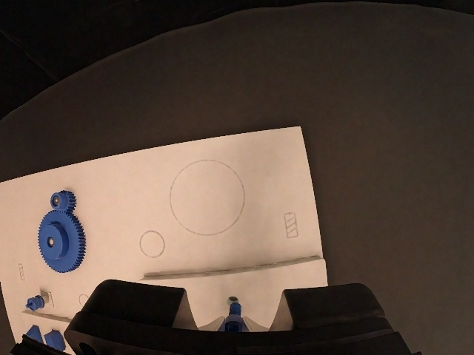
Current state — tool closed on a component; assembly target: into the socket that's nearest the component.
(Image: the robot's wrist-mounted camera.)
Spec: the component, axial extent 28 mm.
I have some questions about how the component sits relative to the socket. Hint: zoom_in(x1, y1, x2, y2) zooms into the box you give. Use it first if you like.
zoom_in(190, 255, 290, 355)
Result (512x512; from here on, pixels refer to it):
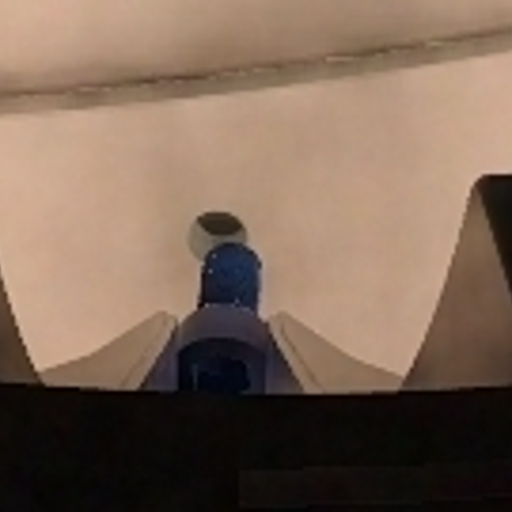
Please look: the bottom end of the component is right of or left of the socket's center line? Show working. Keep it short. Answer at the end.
Leading end at (232,264), socket at (217,239)
Gap along the axis ≈ 8.8 mm
Pushed straight in, it lands at (234,244)
Its miss has a component of 17.8 px right
Scale that way ≈ 6.72 px/mm
Offset = 17.8 / 6.72 = 2.6 mm
Final answer: Right
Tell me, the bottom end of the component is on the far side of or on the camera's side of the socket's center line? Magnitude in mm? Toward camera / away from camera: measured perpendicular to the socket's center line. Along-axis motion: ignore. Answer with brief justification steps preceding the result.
Leading end at (232,264), socket at (217,239)
Gap along the axis ≈ 8.8 mm
Pushed straight in, it lands at (234,244)
Its miss has a component of 3.2 px away from the camera
Scale that way ≈ 6.05 px/mm
Offset = 3.2 / 6.05 = 0.5 mm
Final answer: 0.5 mm to the far side
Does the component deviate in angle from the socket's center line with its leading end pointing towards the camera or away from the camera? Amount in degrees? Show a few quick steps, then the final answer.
If it were straight, the component would be seen about 21° from end-on
It's seen about 31° from end-on
Its back end leans 31 - 21 = 10° away from the camera, so its leading end points towards the camera
Final answer: 10° towards
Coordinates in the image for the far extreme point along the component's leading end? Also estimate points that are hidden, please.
(228,288)
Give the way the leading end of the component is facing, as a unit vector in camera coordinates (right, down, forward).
[0.05, -0.02, 1.00]
